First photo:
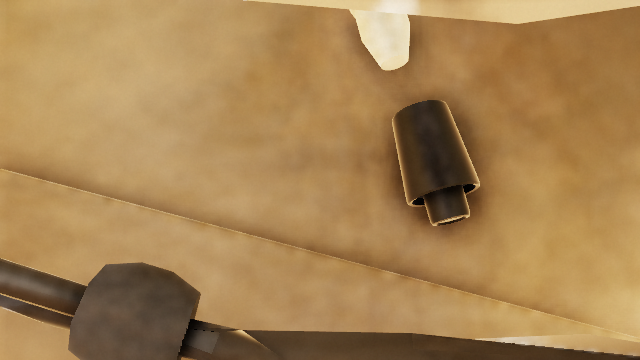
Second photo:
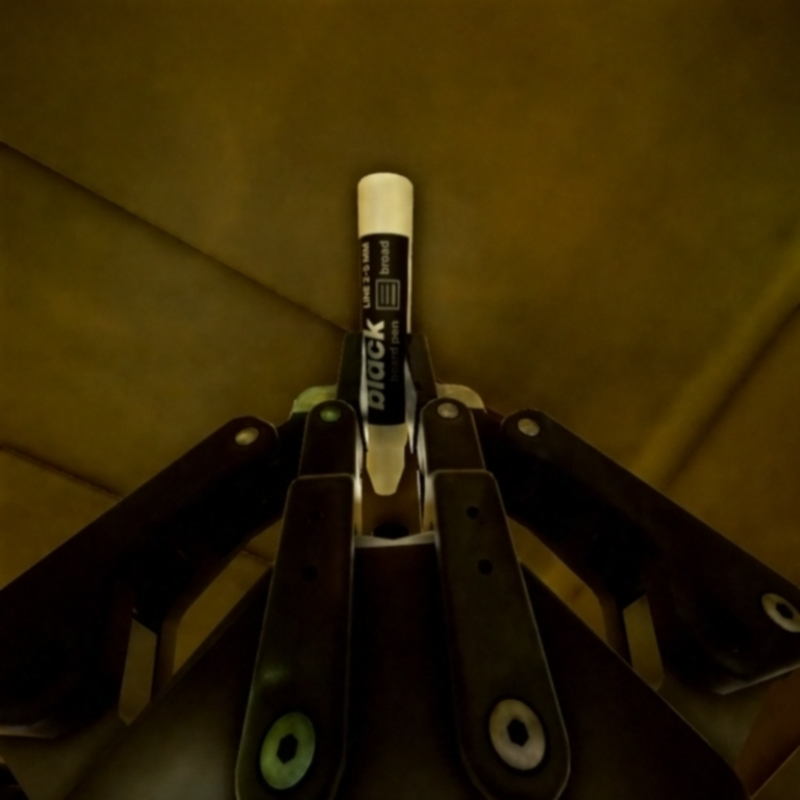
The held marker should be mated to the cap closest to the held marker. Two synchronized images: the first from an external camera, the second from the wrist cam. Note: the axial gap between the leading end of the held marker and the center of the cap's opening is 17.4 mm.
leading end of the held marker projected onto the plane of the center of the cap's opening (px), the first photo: [410, 118]
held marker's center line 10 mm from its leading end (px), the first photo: [385, 32]

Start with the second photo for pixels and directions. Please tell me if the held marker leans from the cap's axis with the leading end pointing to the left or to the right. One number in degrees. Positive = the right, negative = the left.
0
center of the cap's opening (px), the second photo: [391, 533]
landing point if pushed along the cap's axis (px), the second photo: [385, 531]
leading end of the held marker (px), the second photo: [385, 490]
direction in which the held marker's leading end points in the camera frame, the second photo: [-0.01, 0.98, 0.18]
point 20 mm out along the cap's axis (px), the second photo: [391, 486]
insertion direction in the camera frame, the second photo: [-0.01, 0.98, 0.18]
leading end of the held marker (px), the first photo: [394, 62]
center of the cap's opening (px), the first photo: [419, 113]

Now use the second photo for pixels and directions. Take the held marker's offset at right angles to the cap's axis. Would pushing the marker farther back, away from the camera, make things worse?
Yes

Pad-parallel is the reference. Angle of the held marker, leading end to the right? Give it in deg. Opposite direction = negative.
-1
